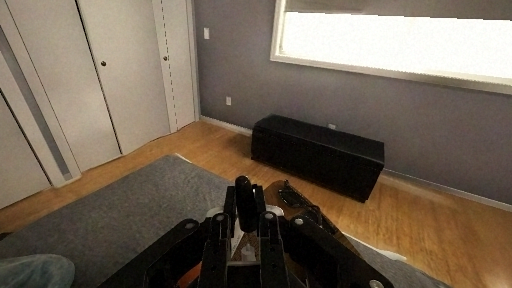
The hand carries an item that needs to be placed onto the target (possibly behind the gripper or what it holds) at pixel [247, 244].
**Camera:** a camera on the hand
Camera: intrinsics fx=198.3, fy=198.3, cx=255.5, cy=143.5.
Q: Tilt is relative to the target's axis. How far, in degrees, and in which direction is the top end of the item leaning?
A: 8° to the left
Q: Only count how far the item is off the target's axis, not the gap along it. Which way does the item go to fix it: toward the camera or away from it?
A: Away from the camera, 8 mm.
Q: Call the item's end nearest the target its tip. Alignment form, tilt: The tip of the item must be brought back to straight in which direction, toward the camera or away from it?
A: The tip must be brought back 5° away from the camera.
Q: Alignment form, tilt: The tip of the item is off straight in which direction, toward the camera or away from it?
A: The tip is off straight by 5° toward the camera.
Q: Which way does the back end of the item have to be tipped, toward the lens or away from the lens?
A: Toward the lens
